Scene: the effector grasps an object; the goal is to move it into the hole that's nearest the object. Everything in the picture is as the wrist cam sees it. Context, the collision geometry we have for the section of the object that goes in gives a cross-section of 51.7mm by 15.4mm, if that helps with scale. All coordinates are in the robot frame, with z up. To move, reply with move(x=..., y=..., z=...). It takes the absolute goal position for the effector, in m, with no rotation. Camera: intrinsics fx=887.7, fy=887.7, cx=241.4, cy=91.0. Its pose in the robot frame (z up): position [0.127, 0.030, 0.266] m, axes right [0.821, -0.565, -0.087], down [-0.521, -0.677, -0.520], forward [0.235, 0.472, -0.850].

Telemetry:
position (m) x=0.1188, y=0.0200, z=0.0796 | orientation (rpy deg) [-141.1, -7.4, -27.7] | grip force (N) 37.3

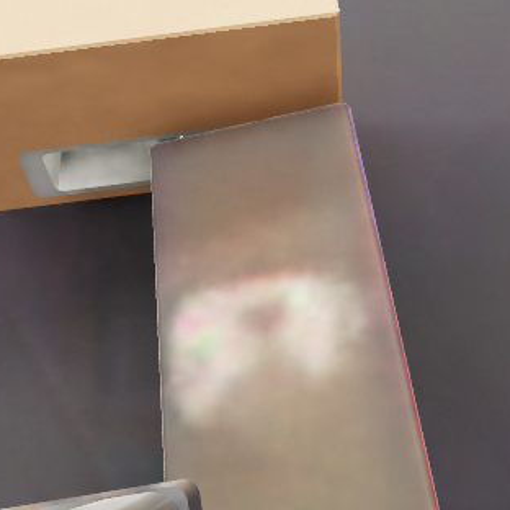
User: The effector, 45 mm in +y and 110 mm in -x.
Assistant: move(x=0.0088, y=0.0650, z=0.0796)
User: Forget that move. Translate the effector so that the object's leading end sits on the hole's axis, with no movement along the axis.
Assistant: move(x=0.0928, y=0.0328, z=0.0726)
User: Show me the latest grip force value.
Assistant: 37.3 N
